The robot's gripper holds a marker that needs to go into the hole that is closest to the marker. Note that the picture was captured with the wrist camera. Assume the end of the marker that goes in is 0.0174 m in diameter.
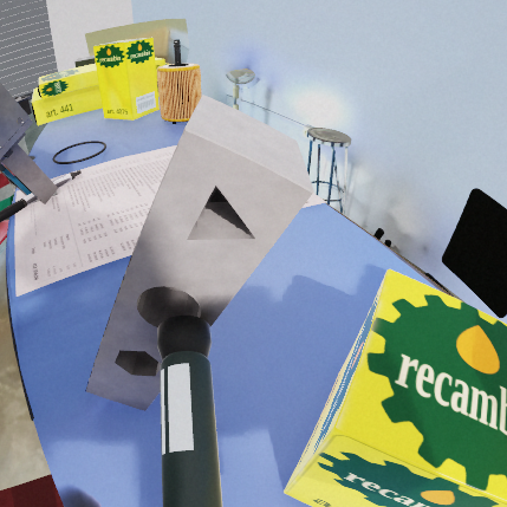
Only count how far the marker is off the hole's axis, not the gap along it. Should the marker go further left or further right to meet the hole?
left

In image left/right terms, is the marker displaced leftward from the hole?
No

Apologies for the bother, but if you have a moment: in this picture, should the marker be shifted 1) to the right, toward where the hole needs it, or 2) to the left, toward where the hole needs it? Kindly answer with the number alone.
2

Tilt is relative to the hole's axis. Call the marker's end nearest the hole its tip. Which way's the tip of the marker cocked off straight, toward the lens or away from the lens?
Toward

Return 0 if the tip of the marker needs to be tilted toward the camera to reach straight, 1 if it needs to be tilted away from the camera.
1

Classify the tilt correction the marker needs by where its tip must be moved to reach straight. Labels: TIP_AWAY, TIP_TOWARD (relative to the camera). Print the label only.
TIP_AWAY

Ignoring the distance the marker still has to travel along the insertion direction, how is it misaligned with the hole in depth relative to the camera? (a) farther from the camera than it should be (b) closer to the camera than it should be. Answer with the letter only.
a

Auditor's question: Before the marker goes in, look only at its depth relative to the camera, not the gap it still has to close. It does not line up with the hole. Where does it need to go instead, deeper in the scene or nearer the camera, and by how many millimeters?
Nearer the camera, 4.5 mm

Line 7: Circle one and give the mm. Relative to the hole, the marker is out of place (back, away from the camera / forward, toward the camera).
Back, away from the camera, 4.5 mm

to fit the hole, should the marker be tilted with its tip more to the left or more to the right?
right
